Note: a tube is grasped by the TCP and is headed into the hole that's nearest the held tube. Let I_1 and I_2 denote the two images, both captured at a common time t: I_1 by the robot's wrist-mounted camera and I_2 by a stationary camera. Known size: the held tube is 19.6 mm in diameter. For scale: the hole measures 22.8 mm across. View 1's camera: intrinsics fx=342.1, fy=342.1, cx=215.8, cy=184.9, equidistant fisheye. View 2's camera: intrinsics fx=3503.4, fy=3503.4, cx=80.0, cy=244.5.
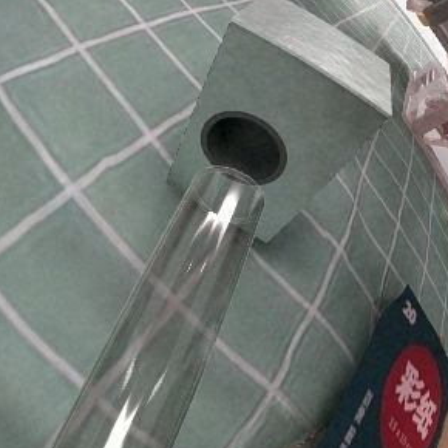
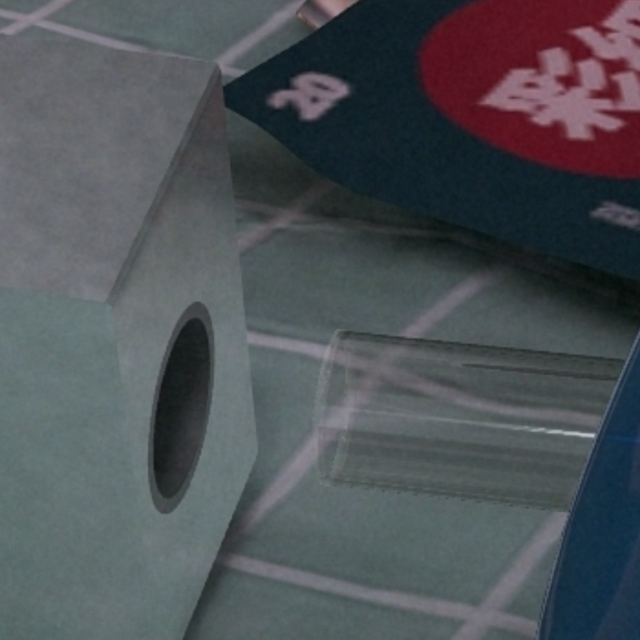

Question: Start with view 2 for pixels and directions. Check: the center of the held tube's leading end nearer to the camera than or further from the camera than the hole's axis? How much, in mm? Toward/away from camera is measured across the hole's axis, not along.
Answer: 0.2 mm further
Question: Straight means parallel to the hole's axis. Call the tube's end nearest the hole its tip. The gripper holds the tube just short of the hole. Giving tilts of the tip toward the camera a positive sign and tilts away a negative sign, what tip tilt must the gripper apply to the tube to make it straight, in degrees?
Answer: -2°
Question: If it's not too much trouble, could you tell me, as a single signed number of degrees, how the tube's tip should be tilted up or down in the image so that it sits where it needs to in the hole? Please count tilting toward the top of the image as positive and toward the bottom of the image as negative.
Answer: +3°
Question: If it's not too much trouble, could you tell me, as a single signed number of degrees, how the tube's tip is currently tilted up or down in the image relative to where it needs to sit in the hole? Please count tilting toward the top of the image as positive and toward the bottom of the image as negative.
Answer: -3°
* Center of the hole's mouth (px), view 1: (242, 150)
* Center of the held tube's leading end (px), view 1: (228, 194)
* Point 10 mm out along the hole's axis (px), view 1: (229, 172)
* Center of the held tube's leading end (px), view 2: (329, 407)
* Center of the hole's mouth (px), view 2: (182, 408)
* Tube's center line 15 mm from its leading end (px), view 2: (449, 420)
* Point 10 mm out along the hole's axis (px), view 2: (259, 420)
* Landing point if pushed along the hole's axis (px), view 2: (186, 383)
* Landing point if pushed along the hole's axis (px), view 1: (252, 150)
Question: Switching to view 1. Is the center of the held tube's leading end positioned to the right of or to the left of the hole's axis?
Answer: Right
